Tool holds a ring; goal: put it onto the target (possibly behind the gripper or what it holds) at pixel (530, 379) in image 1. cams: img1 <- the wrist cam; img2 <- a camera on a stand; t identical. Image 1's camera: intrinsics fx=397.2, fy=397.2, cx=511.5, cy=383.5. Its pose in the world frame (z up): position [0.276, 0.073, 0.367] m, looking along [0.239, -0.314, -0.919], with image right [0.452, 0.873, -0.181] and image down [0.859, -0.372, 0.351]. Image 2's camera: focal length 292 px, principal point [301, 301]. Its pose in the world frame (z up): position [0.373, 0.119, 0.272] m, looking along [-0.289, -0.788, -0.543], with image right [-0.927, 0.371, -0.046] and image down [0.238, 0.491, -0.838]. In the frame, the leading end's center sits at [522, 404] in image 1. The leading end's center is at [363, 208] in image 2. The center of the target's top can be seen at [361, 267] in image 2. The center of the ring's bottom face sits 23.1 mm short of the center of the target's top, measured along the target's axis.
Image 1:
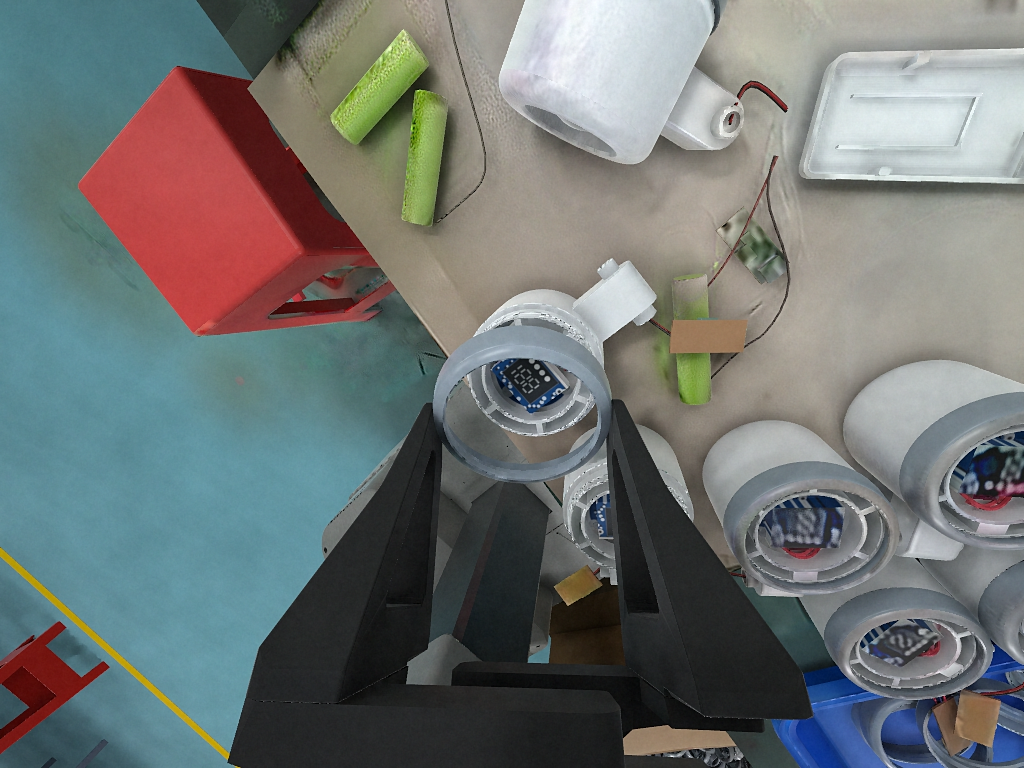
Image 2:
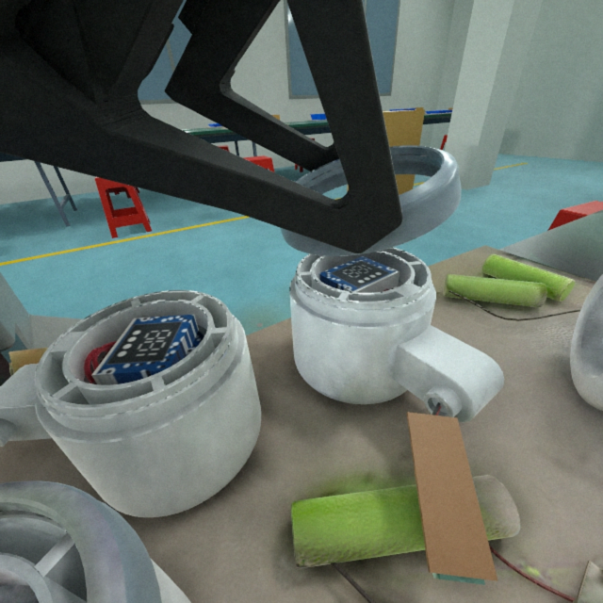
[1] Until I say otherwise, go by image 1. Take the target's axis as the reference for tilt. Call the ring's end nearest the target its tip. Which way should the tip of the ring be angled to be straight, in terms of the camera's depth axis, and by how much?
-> Away from the camera, 10°

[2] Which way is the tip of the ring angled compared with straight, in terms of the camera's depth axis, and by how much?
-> Toward the camera, 10°

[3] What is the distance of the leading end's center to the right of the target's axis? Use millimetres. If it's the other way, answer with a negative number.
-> 1

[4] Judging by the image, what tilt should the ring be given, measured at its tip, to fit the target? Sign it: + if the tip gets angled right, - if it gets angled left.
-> 11°

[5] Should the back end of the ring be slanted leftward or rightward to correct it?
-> It should be slanted leftward.
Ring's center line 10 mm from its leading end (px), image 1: [521, 422]
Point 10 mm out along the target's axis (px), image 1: [526, 388]
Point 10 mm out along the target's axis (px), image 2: [362, 243]
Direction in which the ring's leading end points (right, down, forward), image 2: [0.28, 0.74, 0.61]
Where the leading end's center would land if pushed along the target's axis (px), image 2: [359, 267]
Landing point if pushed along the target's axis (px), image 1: [531, 381]
